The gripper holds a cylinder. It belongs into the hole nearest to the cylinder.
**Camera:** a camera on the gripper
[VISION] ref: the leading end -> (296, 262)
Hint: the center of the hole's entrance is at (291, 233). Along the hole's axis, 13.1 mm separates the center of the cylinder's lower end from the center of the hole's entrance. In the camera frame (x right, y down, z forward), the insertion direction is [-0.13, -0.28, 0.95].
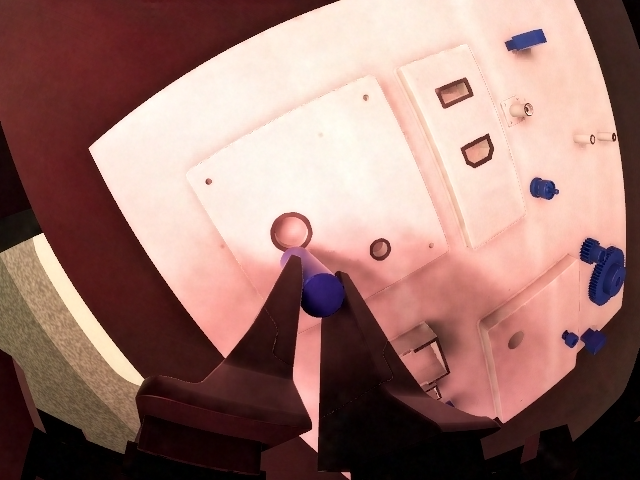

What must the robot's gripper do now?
Tilt the cylinder's rear end 8° left and 6° away from the camera, pivoting on its leading end. Shift the cylinder 11.5 mm towards the camera. Then guide it straight in.
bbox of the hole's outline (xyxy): [274, 216, 307, 248]
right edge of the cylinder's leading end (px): (312, 259)
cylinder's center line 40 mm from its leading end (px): (316, 287)
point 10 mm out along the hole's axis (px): (292, 238)
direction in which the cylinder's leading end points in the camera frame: [-0.25, -0.15, 0.96]
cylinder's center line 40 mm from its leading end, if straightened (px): (302, 300)
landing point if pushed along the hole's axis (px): (295, 253)
